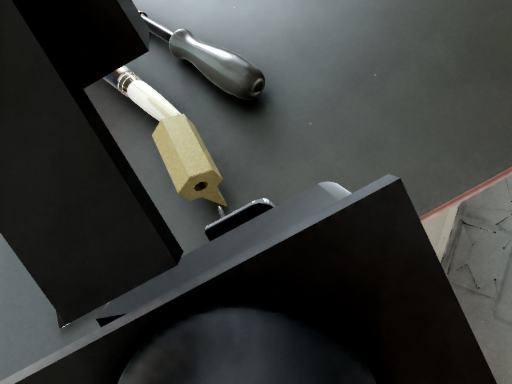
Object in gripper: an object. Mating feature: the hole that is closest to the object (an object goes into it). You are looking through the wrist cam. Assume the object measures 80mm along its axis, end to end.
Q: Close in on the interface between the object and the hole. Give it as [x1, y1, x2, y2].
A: [150, 140, 250, 240]
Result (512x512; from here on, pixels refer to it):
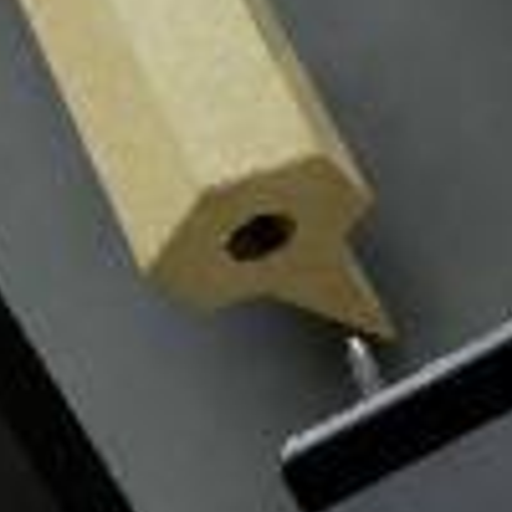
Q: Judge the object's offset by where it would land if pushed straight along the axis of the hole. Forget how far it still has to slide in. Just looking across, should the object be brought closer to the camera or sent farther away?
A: farther away
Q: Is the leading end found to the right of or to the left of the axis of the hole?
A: Right
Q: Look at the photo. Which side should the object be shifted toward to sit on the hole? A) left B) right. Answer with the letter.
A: A
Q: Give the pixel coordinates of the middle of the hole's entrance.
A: (261, 237)
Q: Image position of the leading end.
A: (352, 338)
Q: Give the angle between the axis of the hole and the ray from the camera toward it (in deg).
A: 58.3
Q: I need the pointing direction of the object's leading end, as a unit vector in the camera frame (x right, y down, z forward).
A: [-0.40, -0.74, 0.54]
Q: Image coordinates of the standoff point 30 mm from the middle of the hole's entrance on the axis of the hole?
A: (373, 464)
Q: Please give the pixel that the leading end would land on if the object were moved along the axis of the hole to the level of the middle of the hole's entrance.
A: (275, 186)
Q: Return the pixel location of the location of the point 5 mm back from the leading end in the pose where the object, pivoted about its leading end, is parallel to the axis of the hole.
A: (372, 378)
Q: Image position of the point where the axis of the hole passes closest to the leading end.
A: (334, 386)
